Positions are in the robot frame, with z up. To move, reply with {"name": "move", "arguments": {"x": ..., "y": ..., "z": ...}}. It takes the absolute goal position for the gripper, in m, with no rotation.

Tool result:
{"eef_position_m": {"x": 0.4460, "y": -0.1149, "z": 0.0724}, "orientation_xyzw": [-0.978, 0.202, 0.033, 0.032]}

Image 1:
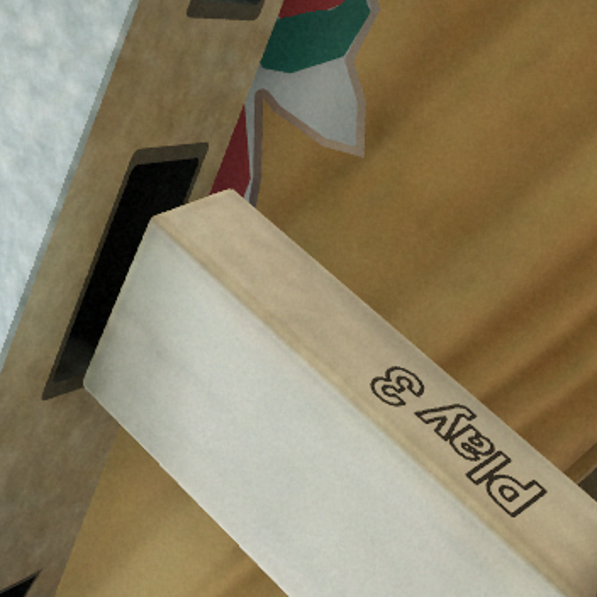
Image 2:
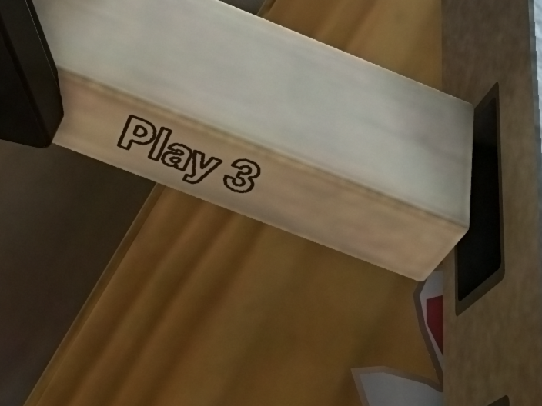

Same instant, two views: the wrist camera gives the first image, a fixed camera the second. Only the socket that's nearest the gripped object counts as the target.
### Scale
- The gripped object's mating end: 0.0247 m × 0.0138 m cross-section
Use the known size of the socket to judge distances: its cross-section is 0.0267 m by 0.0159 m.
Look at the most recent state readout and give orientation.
[-0.978, 0.202, 0.033, 0.032]
